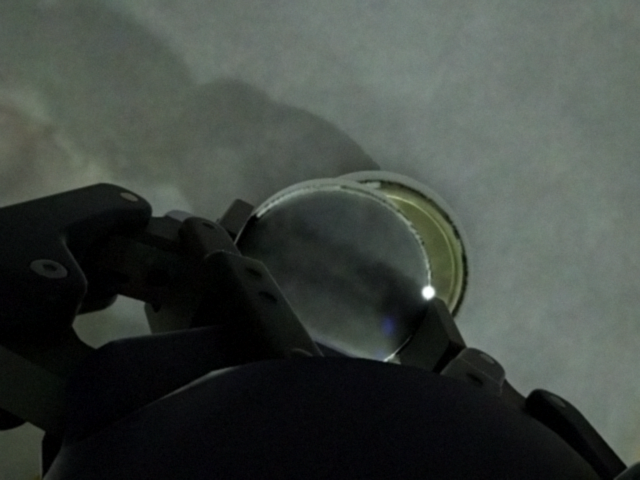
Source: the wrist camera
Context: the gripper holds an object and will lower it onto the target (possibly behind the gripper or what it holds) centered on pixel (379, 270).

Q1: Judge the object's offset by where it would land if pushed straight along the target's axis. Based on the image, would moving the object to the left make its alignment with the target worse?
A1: Yes
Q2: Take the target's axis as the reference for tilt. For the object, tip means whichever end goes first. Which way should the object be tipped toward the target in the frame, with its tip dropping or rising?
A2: dropping
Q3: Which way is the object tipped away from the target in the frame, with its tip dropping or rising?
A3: rising
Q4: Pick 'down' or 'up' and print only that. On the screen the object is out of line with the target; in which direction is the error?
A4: down
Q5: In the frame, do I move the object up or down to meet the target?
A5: up
